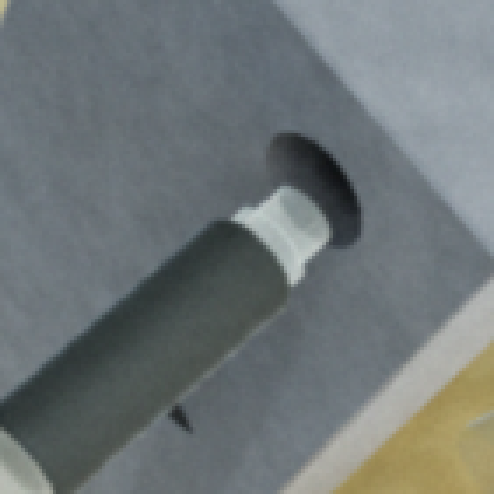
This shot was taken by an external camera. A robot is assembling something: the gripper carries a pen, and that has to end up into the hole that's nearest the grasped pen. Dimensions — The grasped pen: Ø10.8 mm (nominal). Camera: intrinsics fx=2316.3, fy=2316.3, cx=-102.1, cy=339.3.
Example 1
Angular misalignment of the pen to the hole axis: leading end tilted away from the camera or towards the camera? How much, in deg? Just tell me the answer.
5° towards
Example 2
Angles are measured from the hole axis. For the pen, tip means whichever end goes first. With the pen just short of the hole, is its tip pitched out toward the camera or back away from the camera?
Out toward the camera
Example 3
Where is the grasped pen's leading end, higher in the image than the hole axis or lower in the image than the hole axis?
Lower
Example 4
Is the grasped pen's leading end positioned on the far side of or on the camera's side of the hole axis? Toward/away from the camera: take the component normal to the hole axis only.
Camera's side
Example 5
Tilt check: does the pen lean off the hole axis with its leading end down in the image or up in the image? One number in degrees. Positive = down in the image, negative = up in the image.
-6
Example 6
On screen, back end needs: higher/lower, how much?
Higher, 6°
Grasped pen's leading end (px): [304, 214]
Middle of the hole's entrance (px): [313, 190]
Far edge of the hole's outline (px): [285, 209]
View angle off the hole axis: 60°
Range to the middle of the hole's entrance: 22.4 cm
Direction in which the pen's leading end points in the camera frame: [0.74, -0.62, 0.26]
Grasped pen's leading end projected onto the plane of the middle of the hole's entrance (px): [326, 199]
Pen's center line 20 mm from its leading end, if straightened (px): [145, 324]
